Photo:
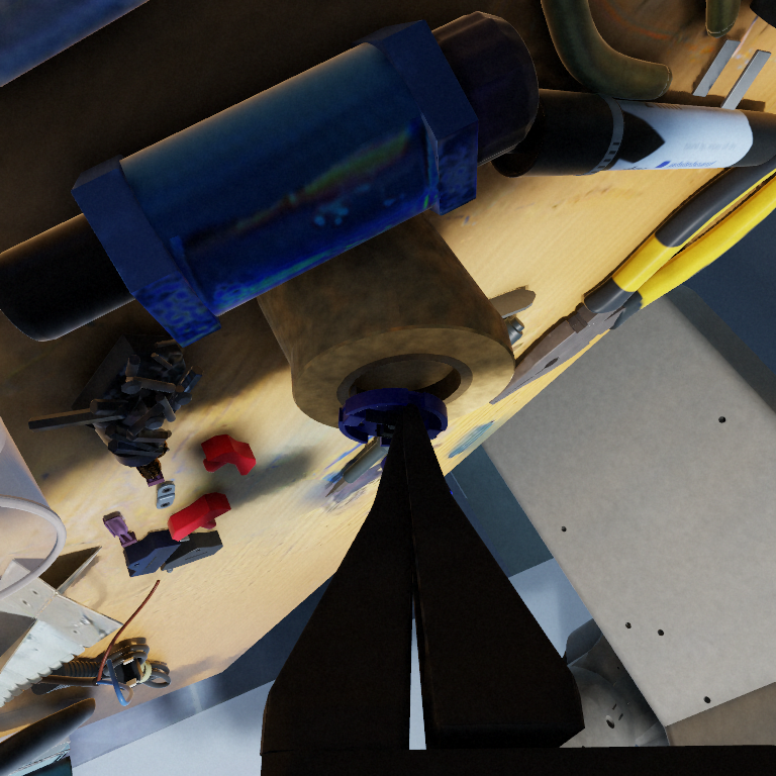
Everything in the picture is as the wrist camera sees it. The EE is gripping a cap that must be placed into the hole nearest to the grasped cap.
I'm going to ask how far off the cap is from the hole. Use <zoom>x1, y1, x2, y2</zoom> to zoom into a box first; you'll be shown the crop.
<zoom>300, 260, 570, 530</zoom>
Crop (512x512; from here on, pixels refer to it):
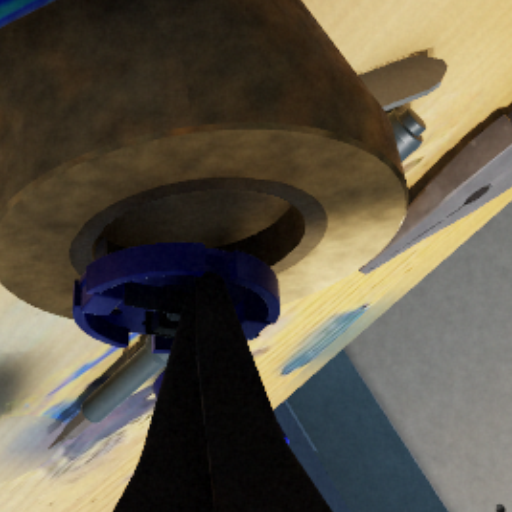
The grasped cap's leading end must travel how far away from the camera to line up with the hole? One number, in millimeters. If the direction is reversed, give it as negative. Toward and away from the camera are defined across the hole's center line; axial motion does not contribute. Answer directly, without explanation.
+3.0
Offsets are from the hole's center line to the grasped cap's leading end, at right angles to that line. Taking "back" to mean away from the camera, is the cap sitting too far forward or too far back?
too far forward
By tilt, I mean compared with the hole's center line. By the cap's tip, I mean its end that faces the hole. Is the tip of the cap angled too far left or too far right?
Too far right
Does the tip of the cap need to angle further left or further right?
Further left
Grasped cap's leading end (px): [175, 256]
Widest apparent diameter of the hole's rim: 215 px
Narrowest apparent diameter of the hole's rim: 96 px
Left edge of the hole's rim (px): [92, 259]
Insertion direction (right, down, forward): [-0.12, -0.88, 0.45]
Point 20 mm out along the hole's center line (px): [219, 379]
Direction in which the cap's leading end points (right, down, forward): [-0.01, -0.89, 0.46]
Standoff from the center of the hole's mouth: 2.9 mm
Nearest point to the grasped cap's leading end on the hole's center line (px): [201, 262]
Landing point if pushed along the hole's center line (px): [172, 237]
